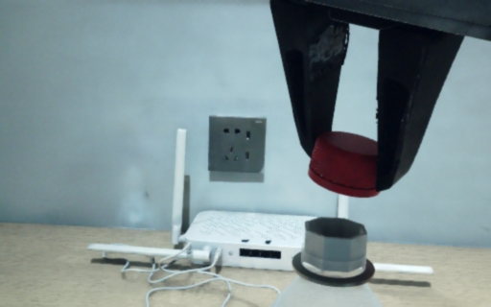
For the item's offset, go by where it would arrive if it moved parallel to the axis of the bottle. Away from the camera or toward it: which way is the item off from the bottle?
away
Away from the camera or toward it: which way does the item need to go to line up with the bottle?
toward
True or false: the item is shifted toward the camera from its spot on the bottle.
False
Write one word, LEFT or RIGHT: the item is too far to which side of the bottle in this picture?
RIGHT
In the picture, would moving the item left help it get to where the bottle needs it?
Yes
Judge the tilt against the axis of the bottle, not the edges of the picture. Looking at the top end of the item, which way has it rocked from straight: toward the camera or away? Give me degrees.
Toward the camera, 8°
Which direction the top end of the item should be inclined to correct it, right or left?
It should be inclined to the left.
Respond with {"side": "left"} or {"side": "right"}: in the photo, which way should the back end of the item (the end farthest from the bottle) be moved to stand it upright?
{"side": "left"}
